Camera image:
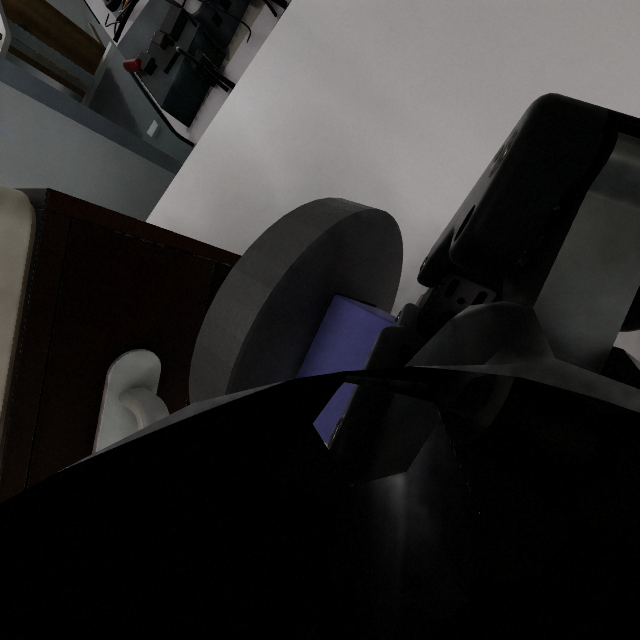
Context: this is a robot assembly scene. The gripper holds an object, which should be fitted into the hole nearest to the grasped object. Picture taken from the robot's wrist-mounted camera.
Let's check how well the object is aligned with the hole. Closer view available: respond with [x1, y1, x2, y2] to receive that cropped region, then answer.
[240, 220, 490, 470]
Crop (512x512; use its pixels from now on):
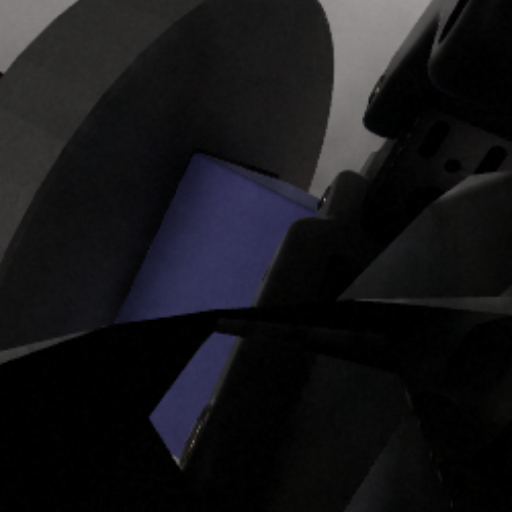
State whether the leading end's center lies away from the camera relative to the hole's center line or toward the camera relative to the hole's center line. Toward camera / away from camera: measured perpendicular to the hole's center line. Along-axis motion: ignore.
Toward
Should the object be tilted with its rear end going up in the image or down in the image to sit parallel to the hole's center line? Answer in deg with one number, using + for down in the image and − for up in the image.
-1
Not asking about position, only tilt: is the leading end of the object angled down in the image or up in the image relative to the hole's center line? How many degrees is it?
Up, 1°
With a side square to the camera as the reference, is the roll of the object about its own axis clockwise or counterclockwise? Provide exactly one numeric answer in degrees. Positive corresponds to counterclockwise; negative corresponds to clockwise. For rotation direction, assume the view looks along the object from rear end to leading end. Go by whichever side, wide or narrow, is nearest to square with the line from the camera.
15
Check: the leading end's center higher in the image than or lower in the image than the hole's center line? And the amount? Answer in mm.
Lower, 1.2 mm
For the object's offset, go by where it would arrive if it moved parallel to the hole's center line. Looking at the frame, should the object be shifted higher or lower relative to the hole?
Higher
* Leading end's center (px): (197, 268)
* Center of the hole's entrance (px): (197, 263)
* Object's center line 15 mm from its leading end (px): (243, 297)
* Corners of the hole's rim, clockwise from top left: (194, 146), (280, 174), (199, 341), (88, 380)
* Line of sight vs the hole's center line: 69°
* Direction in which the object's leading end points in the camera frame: [-0.76, -0.44, 0.48]
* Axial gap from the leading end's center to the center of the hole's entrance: 2.2 mm
